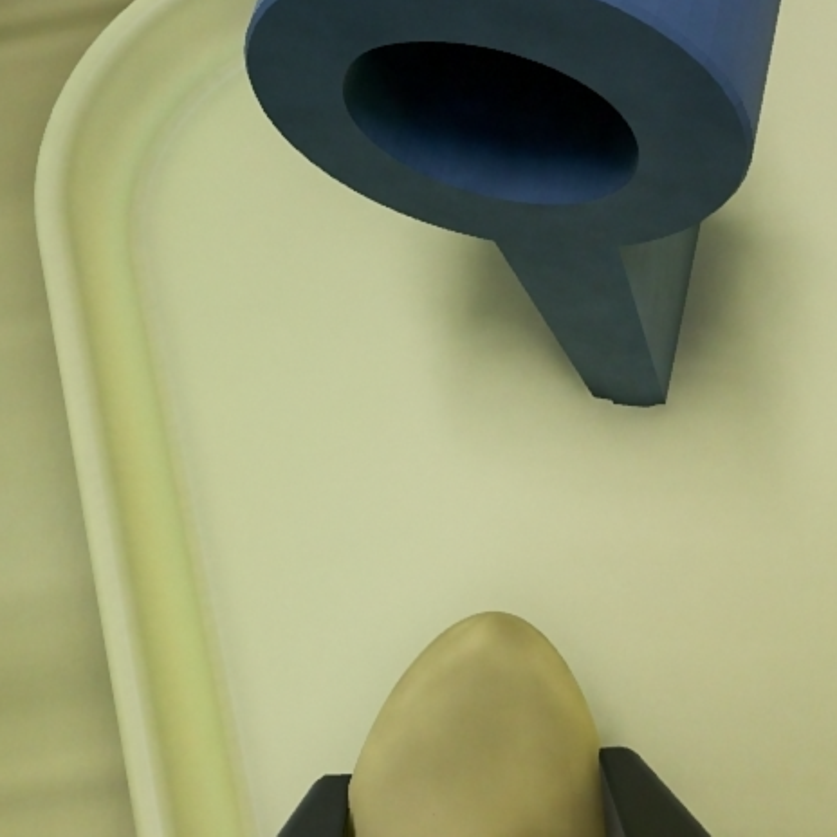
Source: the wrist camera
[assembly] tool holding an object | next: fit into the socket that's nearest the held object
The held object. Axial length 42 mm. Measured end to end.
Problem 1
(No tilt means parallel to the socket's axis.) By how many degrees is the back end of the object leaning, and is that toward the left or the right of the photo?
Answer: 8°, toward the right.
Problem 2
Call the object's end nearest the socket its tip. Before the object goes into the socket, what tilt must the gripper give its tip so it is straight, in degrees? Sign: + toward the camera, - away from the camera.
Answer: +5°
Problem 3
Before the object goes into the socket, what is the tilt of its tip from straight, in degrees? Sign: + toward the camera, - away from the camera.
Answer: -5°
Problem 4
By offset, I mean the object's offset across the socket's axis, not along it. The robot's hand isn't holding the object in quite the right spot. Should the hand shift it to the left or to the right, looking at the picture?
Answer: It should shift it to the left.
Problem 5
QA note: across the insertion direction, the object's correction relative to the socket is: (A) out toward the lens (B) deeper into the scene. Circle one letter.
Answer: A
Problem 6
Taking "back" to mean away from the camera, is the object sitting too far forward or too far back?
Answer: too far back
